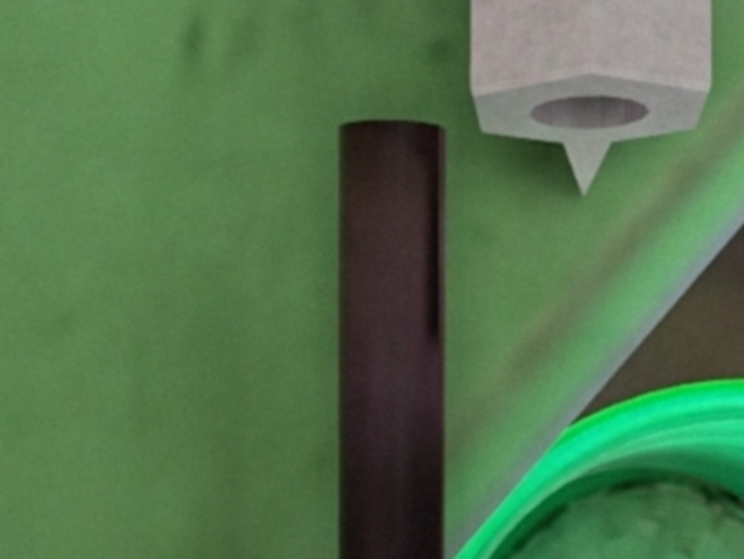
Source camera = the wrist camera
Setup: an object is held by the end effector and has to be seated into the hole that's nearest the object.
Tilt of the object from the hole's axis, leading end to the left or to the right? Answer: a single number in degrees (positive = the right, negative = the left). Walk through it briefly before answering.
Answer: Leading end at (391, 129)
20 mm back along its center line: (390, 417)
If it were straight, that would be at (390, 417)
The difference has a component of 1.8 px to the left
At about 14.36 px/mm, that's 1.8 / 14.36 = 0.1 mm
Its tail end leans asin(0.1 / 20) = 0° that way
Answer: 0
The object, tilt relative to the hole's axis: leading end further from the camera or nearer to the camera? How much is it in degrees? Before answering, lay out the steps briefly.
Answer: If it were straight, the object would be seen about 75° from end-on
It's seen about 80° from end-on
Its tail end leans 80 - 75 = 5° further from the camera, so its leading end points nearer to the camera
Answer: Nearer, 5°
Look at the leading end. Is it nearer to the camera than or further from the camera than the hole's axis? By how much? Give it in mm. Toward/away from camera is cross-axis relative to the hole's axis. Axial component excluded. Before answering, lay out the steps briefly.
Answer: Leading end at (391, 129), hole at (589, 113)
Gap along the axis ≈ 1.9 mm
Pushed straight in, it lands at (391, 102)
Its miss has a component of 11.3 px nearer to the camera
Scale that way ≈ 4.03 px/mm
Offset = 11.3 / 4.03 = 2.8 mm
Answer: Nearer, 2.8 mm
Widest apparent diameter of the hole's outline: 121 px
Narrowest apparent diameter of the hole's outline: 33 px
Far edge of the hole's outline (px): (584, 129)
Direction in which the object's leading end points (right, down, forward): [0.01, -1.00, -0.06]
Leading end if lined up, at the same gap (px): (589, 139)
